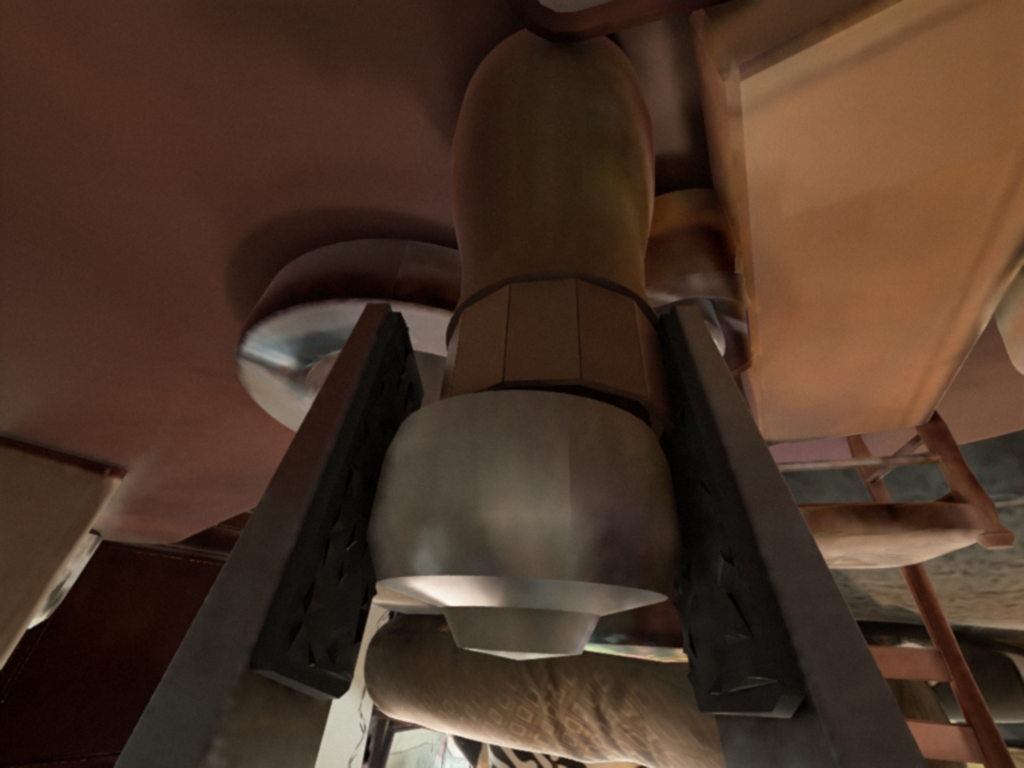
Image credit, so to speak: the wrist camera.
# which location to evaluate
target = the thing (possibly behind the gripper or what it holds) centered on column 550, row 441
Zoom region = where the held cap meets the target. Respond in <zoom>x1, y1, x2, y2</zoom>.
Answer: <zoom>340, 240, 860, 760</zoom>
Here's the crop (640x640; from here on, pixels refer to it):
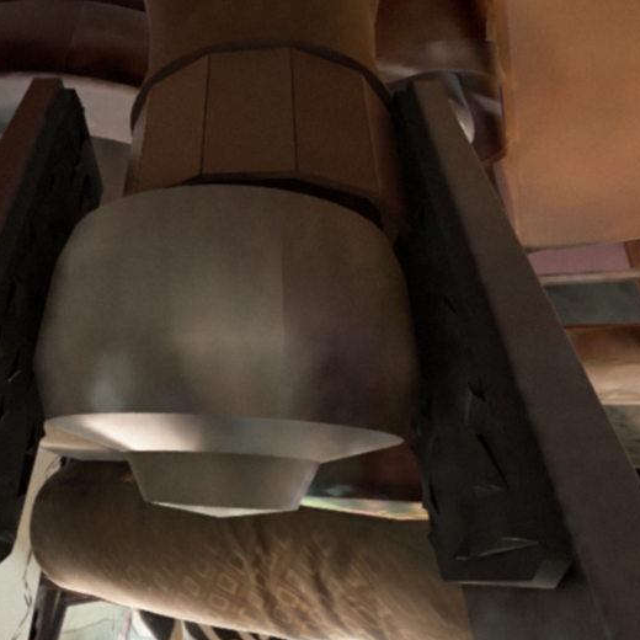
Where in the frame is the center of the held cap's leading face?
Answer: [228, 264]
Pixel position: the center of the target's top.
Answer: [259, 248]
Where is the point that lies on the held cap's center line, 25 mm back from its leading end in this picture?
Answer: [220, 491]
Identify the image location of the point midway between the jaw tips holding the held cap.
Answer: [231, 143]
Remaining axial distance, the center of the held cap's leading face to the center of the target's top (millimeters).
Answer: 2 mm
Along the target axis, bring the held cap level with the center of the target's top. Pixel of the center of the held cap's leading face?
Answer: [228, 252]
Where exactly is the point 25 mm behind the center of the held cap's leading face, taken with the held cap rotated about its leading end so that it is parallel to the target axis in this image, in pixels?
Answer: [219, 491]
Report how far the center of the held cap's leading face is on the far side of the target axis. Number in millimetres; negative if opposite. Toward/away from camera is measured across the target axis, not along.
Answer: +2
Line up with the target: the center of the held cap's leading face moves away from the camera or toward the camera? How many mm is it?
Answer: toward, 2 mm
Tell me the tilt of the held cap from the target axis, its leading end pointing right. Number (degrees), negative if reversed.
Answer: 0
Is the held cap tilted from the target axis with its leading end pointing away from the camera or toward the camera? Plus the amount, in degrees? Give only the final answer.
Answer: toward, 1°
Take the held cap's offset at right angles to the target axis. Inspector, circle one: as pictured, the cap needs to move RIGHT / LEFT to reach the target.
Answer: Right
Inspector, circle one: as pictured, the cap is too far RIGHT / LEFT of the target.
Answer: Left
